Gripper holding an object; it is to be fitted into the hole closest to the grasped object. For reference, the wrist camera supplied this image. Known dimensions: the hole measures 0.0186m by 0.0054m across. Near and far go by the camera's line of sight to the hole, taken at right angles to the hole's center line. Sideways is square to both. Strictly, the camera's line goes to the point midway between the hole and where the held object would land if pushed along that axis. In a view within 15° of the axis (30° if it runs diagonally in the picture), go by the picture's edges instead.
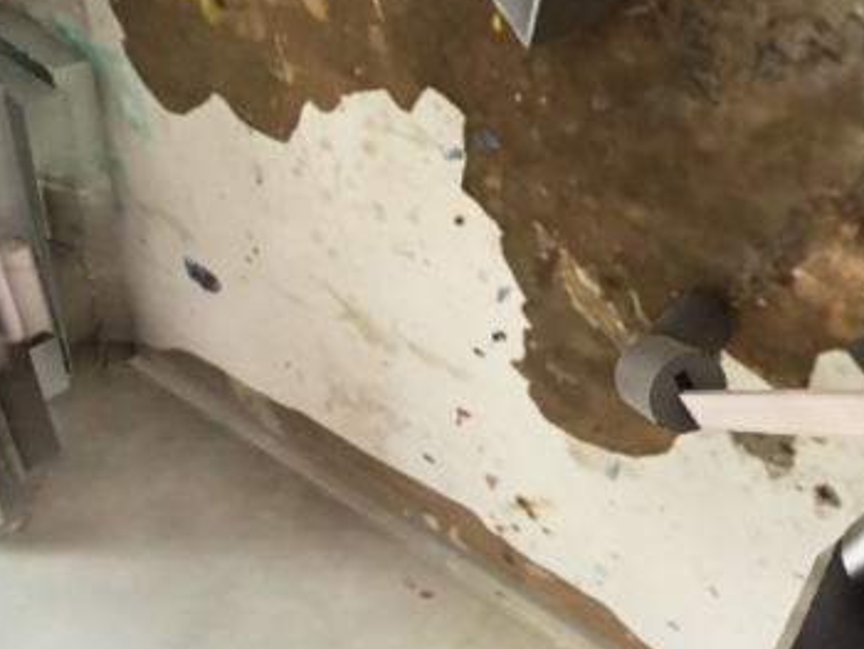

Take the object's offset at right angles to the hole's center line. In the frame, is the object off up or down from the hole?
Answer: down

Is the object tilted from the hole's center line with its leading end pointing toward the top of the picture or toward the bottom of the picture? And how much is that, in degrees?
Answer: 10° down

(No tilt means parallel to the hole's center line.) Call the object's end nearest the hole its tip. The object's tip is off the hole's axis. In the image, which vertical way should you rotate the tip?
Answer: Up

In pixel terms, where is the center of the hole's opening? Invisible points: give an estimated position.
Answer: (689,392)

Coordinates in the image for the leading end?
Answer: (692,409)

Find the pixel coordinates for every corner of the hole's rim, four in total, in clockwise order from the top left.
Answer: (672,376), (684,369), (705,408), (693,416)

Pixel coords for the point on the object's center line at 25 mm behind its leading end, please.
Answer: (719,410)

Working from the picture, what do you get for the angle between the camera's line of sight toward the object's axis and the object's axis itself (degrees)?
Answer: 22

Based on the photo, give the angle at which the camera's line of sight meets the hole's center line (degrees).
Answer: 23

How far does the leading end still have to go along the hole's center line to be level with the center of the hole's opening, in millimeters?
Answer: Unclear from this far: roughly 0 to 22 mm. A closer look would help.

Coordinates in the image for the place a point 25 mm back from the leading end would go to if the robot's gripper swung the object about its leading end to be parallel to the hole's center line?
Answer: (716,423)

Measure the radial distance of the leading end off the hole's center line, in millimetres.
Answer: 4.6
